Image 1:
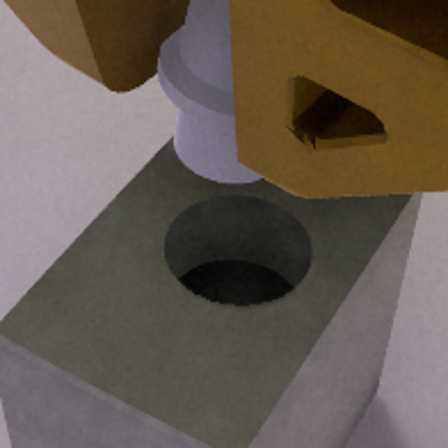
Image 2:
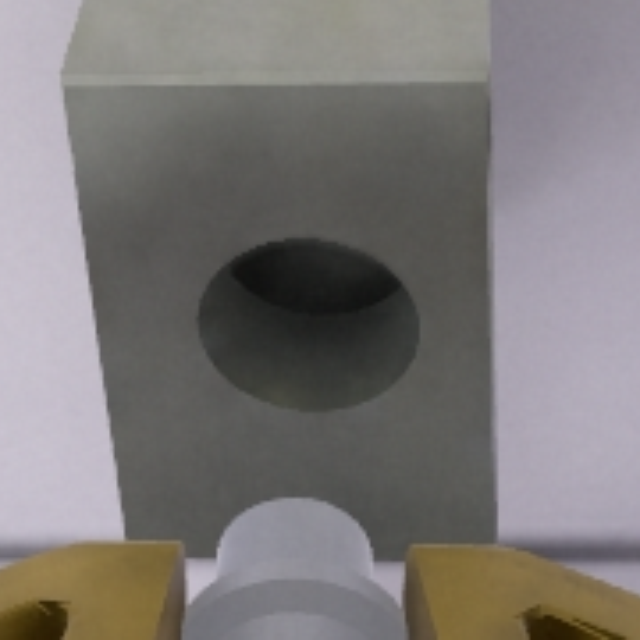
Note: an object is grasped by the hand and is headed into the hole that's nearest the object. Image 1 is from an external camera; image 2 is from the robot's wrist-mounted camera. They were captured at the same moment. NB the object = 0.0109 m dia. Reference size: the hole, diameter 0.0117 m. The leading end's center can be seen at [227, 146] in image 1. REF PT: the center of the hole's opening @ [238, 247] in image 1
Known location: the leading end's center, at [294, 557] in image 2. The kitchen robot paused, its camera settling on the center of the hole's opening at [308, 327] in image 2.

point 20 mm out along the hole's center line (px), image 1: [254, 43]
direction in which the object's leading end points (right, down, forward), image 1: [-0.26, 0.76, 0.59]
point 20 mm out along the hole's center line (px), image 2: [277, 626]
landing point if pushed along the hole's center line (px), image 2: [312, 371]
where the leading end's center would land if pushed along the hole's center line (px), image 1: [219, 272]
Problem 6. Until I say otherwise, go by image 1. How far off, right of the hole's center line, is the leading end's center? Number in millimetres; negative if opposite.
-1
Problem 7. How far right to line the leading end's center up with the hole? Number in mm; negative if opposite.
1
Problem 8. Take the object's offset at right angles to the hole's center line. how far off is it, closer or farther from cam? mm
closer, 3 mm
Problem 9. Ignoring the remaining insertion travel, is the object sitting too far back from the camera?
No.
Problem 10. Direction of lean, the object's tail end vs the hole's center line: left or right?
right
